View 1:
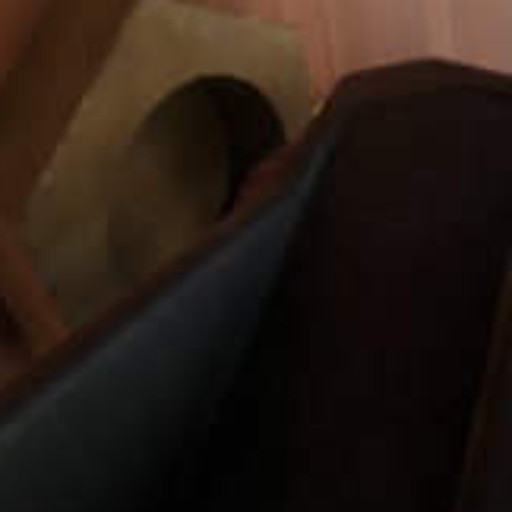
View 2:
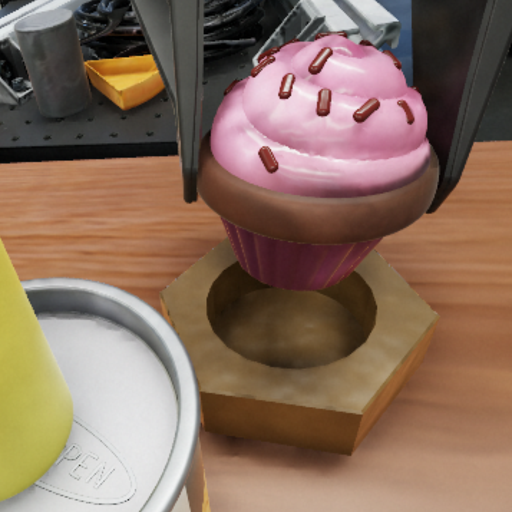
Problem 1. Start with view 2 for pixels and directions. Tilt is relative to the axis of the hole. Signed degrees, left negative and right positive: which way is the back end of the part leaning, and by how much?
+5°

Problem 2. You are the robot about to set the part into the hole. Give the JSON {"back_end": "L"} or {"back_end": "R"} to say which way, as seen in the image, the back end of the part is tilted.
{"back_end": "R"}

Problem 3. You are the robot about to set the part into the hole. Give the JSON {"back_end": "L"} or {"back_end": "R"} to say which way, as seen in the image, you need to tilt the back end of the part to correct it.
{"back_end": "L"}

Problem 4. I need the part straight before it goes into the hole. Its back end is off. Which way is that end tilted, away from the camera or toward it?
Away from the camera.

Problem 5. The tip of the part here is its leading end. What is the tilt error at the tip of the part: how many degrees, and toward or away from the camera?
5° toward the camera

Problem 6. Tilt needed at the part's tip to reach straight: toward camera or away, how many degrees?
Away, 5°
